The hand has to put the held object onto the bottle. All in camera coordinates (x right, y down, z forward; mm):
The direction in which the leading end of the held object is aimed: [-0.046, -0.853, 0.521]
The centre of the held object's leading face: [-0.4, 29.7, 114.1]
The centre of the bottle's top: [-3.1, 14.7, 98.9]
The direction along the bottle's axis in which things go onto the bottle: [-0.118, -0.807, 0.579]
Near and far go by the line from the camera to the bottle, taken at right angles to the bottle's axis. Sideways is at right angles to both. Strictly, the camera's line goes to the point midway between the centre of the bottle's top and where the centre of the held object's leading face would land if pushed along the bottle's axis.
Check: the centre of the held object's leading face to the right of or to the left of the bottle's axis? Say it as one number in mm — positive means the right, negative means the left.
1.6

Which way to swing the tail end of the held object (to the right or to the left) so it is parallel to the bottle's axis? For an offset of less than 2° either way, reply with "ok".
right

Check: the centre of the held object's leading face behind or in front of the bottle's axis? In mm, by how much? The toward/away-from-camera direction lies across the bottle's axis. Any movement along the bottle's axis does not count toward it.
21.2 mm behind
